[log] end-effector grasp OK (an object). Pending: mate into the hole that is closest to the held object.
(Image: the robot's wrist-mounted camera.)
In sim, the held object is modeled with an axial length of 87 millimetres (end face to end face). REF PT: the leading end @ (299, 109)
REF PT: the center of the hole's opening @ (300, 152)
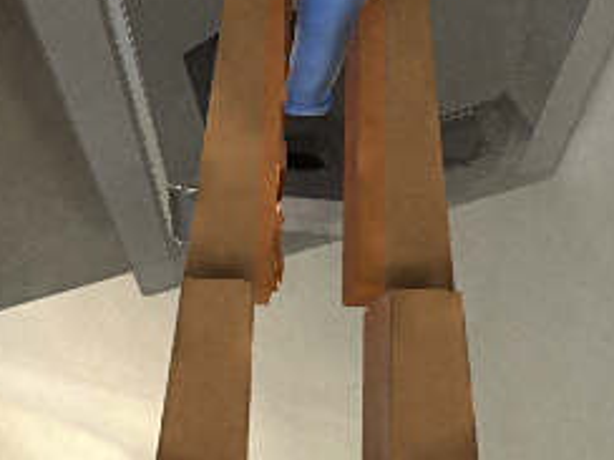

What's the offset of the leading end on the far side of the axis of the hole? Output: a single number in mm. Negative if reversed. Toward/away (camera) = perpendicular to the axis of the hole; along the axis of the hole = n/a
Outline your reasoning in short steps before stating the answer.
Leading end at (299, 109), hole at (300, 152)
Gap along the axis ≈ 7.0 mm
Pushed straight in, it lands at (296, 122)
Its miss has a component of 28.4 px further from the camera
Scale that way ≈ 6.21 px/mm
Offset = 28.4 / 6.21 = 4.6 mm
=> 4.6
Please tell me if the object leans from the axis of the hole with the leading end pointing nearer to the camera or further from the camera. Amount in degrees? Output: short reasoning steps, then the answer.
Leading end at (299, 109)
30 mm back along its center line: (316, 37)
If it were straight, that would be at (311, 41)
The difference has a component of 4.9 px further from the camera
At about 7.62 px/mm, that's 4.9 / 7.62 = 0.6 mm
Its rear end leans asin(0.6 / 30) = 1° that way, so its leading end points nearer to the camera
=> nearer, 1°
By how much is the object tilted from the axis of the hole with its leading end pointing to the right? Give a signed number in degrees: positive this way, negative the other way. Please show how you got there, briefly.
Leading end at (299, 109)
30 mm back along its center line: (316, 37)
If it were straight, that would be at (311, 41)
The difference has a component of 3.5 px to the right
At about 8.13 px/mm, that's 3.5 / 8.13 = 0.4 mm
Its rear end leans asin(0.4 / 30) = 1° that way, so its leading end points to the left
=> -1
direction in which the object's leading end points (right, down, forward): [-0.04, 0.30, 0.95]
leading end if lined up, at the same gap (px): (302, 140)
